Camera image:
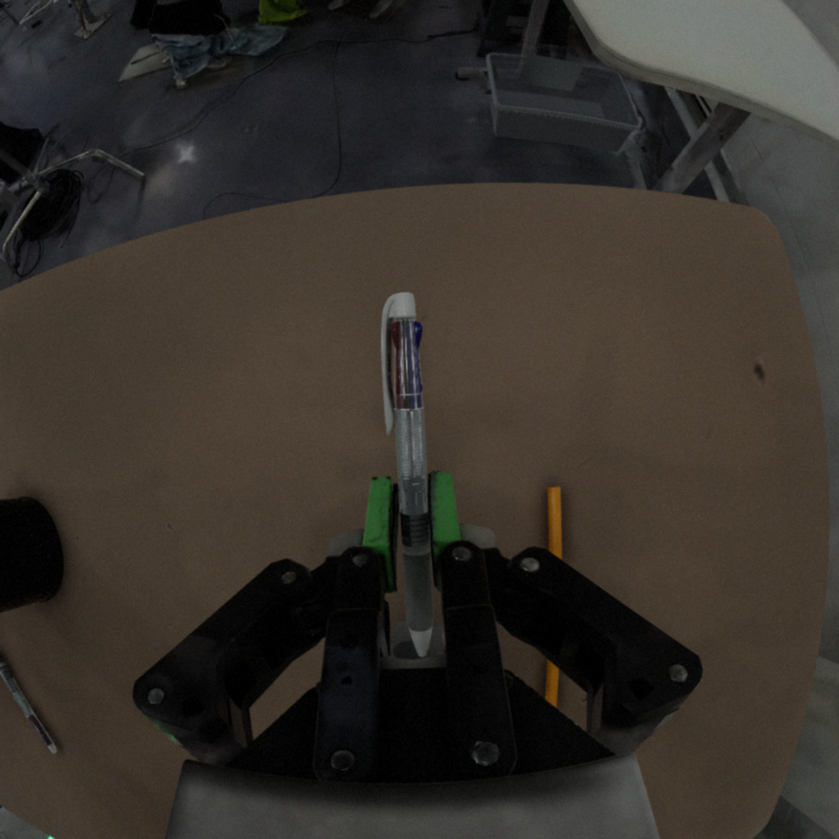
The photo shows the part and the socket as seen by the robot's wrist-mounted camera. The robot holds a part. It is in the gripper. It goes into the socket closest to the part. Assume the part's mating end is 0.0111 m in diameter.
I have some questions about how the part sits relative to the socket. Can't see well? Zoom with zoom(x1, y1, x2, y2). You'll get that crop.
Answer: zoom(370, 590, 490, 710)
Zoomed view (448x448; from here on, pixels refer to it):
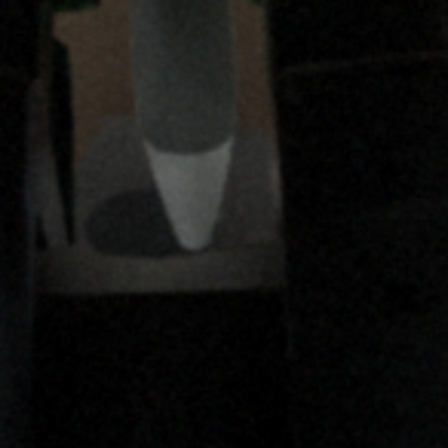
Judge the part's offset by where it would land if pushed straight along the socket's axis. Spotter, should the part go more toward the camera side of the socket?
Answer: No
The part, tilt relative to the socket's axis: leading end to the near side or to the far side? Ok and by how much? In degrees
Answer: Far side, 1 degree
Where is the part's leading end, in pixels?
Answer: [194, 242]
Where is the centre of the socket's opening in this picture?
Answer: [153, 225]
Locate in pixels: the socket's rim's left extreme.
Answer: [83, 229]
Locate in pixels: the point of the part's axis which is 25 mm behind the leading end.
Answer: [184, 62]
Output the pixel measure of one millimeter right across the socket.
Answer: 8.7
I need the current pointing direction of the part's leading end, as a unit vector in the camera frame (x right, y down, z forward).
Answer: [0.05, 0.99, 0.12]
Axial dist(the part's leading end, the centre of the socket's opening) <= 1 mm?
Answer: Yes
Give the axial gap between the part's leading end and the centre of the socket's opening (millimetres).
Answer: 0 mm
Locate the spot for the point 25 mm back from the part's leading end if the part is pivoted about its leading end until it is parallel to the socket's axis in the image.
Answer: [182, 59]
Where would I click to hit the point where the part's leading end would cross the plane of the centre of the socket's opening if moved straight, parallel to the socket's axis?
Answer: [194, 244]
